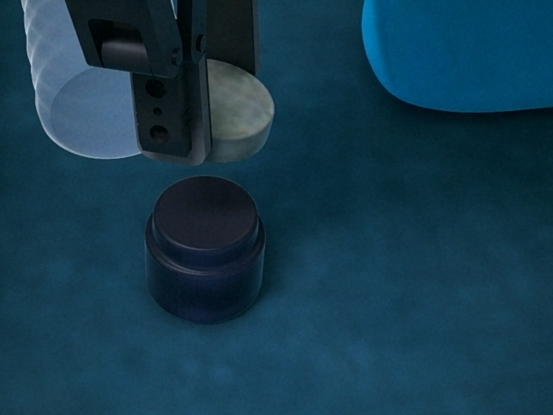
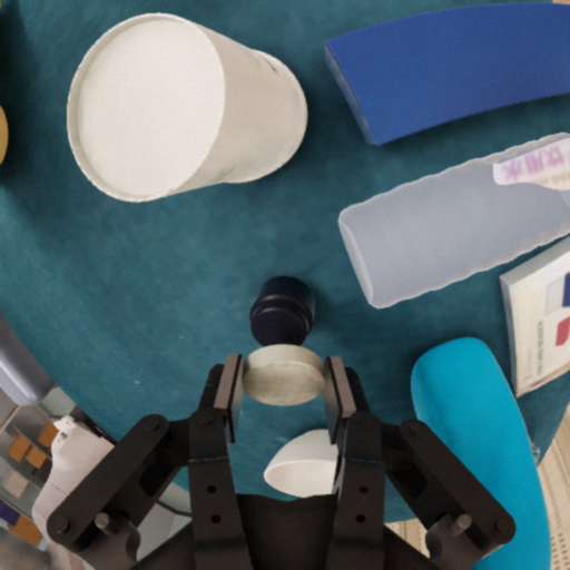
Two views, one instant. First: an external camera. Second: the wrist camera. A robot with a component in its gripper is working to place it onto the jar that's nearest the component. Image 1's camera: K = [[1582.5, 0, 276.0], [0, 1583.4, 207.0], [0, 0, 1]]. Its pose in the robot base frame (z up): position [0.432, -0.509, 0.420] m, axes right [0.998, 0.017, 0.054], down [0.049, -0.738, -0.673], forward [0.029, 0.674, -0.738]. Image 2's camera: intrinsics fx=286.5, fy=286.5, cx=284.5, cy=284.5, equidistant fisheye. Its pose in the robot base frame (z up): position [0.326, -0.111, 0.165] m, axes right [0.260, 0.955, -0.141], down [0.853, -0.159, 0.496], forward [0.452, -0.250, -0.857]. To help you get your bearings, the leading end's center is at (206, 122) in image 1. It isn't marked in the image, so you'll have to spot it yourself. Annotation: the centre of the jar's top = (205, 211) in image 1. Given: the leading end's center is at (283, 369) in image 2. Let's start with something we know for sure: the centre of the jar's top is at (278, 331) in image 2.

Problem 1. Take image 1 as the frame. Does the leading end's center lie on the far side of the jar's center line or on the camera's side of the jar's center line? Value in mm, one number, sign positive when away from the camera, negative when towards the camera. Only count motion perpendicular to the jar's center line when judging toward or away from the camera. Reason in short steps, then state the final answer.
Image 1: leading end at (206, 122), jar at (205, 211)
Image 2: leading end at (283, 369), jar at (278, 331)
Let g be the gap along the axis, d the offset away from image 1's camera, and s the offset to the right in image 1
s ≈ -0.8 mm
In image 1 it looks 28.2 mm out along the axis: 0.67 g + 0.74 d = 28.2
In image 2 it looks 17.6 mm out along the axis: 0.65 g - 0.36 d + 0.67 s = 17.6
Solving: g = 32.6 mm, d = 8.6 mm
Answer: 8.6
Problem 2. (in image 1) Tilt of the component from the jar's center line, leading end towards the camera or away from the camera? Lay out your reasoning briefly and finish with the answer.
If it were straight, the component would be seen about 45° from end-on
It's seen about 52° from end-on
Its tail end leans 52 - 45 = 7° away from the camera, so its leading end points towards the camera
Answer: towards
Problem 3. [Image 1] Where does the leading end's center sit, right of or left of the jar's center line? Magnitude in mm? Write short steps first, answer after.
Leading end at (206, 122), jar at (205, 211)
Gap along the axis ≈ 32.6 mm
Pushed straight on, it lands at (204, 192)
Its miss has a component of 2.4 px left
Scale that way ≈ 3.04 px/mm
Offset = 2.4 / 3.04 = 0.8 mm
Answer: 0.8 mm left
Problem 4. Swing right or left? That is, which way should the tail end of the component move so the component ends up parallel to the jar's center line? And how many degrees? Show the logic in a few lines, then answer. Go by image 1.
Leading end at (206, 122)
10 mm back along its center line: (212, 97)
If it were straight, that would be at (206, 99)
The difference has a component of 5.5 px right
At about 3.21 px/mm, that's 5.5 / 3.21 = 1.7 mm
Its tail end leans asin(1.7 / 10) = 10° that way, so its leading end points left
Answer: 10 degrees left
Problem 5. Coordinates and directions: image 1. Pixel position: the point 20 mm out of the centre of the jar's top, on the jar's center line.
(207, 169)
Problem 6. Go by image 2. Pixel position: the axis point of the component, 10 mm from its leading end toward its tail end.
(283, 386)
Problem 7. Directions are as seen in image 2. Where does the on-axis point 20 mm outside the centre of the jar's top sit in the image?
(272, 355)
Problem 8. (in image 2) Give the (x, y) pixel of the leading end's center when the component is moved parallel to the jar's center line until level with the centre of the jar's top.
(291, 328)
